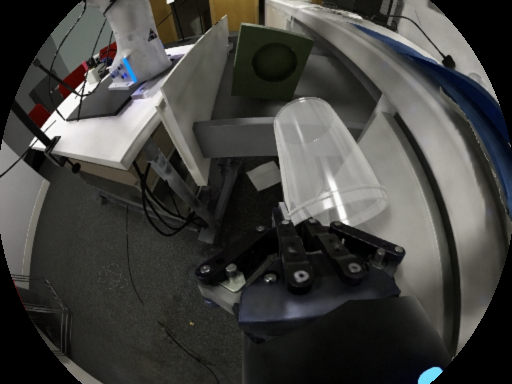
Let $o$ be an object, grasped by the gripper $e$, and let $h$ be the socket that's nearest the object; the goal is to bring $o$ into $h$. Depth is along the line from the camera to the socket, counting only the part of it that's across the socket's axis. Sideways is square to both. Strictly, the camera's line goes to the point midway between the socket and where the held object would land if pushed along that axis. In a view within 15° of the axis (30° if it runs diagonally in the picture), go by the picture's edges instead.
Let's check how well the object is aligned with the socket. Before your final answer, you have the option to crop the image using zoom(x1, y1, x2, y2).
zoom(190, 0, 470, 280)
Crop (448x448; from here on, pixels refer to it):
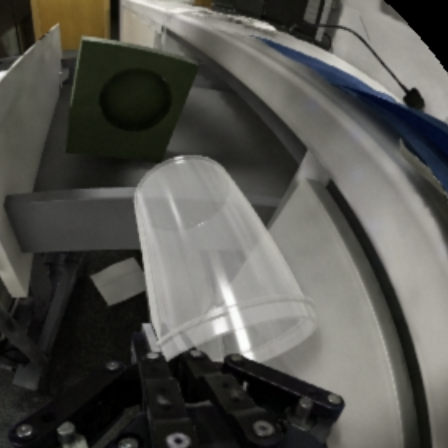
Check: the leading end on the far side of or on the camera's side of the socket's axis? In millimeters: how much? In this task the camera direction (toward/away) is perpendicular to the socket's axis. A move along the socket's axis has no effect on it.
Far side, 17 mm
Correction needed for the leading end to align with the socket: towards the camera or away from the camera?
Towards
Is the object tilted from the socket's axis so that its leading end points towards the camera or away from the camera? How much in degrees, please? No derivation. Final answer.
0°
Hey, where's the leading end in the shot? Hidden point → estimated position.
(183, 195)
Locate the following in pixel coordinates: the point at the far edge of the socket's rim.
(150, 127)
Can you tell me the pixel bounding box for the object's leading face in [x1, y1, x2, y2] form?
[133, 154, 229, 229]
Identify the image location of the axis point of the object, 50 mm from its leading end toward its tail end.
(202, 243)
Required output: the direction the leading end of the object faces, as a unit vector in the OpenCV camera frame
[-0.11, -0.88, 0.46]
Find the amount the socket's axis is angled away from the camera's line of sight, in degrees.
24°
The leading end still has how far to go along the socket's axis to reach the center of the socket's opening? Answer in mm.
Can't tell exactly at this size: roughly 146 to 183 mm. A closer look would help.
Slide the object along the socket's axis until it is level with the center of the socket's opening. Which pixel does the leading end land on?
(142, 112)
